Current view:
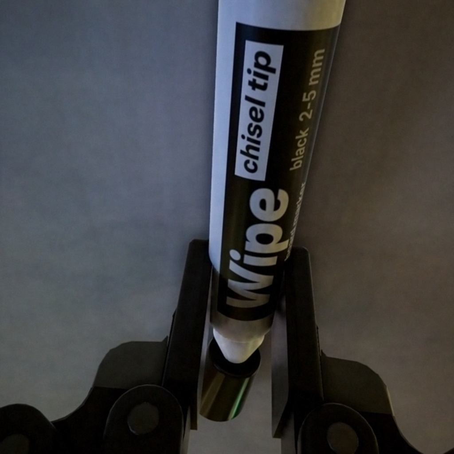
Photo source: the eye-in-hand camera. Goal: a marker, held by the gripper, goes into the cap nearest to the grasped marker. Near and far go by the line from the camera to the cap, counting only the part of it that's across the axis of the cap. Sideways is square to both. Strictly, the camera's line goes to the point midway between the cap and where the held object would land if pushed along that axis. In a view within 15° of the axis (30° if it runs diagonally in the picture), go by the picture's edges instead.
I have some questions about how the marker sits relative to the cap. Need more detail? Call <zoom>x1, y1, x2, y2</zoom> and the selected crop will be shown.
<zoom>130, 200, 330, 400</zoom>
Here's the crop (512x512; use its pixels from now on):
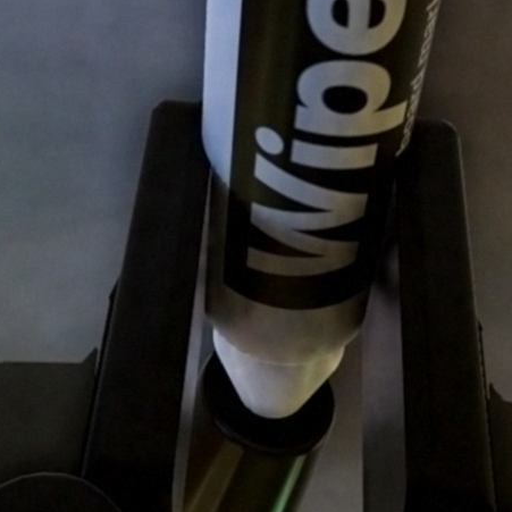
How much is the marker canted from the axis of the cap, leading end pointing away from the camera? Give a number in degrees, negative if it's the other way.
+7
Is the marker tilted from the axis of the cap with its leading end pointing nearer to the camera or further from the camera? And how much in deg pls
further, 7 degrees
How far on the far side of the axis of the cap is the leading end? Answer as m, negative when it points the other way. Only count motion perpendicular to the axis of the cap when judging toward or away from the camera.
-0.0007
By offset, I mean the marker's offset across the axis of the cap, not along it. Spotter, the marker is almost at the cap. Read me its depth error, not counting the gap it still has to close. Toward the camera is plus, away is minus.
+0.7 mm
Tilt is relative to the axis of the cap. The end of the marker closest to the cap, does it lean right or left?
It leans right.
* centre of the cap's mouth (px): (269, 391)
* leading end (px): (272, 387)
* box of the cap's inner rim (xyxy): [209, 339, 329, 447]
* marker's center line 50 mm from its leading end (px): (316, 46)
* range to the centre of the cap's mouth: 12.5 cm
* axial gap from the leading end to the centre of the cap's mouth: 0.0018 m
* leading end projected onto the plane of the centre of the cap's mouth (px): (268, 395)
